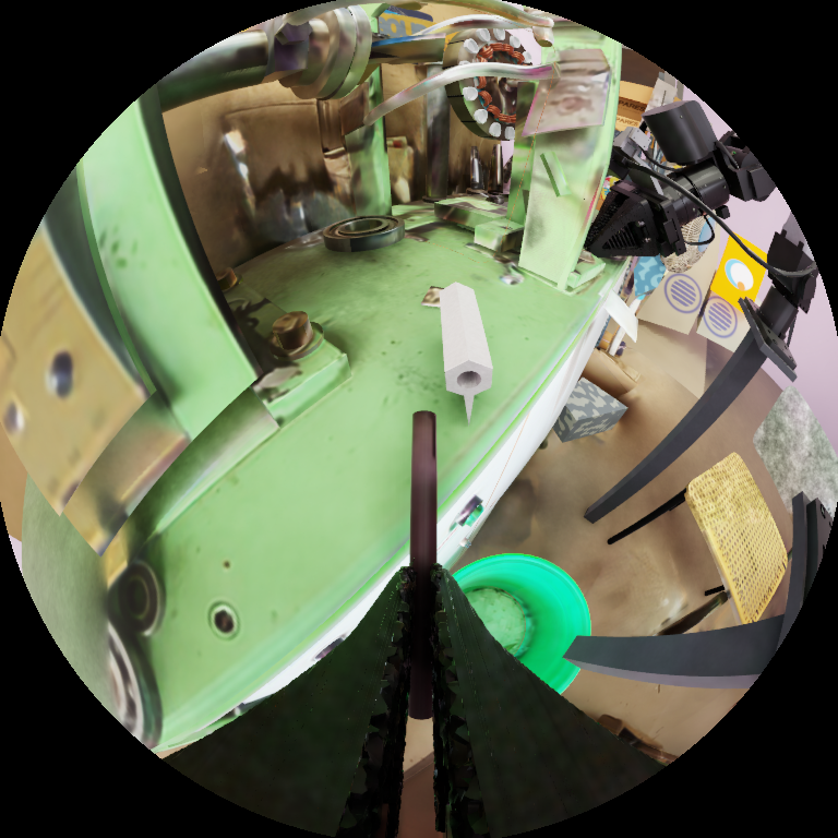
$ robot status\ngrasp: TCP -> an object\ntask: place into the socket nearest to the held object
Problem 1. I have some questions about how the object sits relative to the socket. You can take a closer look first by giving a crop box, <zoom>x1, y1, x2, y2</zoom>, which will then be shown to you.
<zoom>350, 350, 540, 540</zoom>
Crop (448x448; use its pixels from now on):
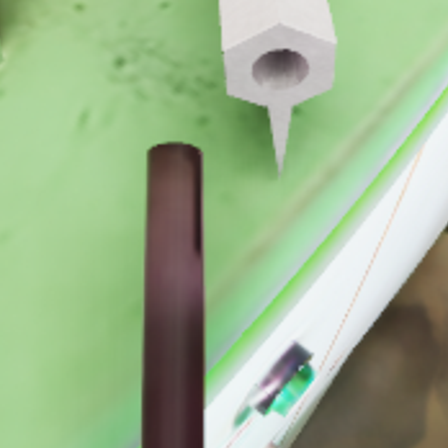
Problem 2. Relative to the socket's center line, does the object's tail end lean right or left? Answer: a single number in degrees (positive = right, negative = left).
-1
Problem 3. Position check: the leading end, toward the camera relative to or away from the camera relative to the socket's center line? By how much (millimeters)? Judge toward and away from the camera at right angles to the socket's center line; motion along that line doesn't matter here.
0 mm
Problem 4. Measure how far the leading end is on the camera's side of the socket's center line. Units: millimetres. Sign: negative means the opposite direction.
0
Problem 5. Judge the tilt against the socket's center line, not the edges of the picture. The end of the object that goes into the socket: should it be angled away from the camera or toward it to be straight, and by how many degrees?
Away from the camera, 12°
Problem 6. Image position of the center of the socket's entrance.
(280, 70)
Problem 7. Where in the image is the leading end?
(174, 154)
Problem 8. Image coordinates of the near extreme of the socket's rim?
(280, 48)
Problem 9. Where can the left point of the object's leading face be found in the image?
(145, 155)
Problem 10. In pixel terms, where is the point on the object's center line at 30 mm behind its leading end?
(173, 381)
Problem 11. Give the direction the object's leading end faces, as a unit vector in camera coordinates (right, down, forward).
[0.01, -0.91, 0.42]
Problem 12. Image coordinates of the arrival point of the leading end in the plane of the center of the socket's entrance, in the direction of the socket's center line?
(175, 77)
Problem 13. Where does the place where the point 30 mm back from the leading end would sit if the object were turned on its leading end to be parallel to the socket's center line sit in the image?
(172, 369)
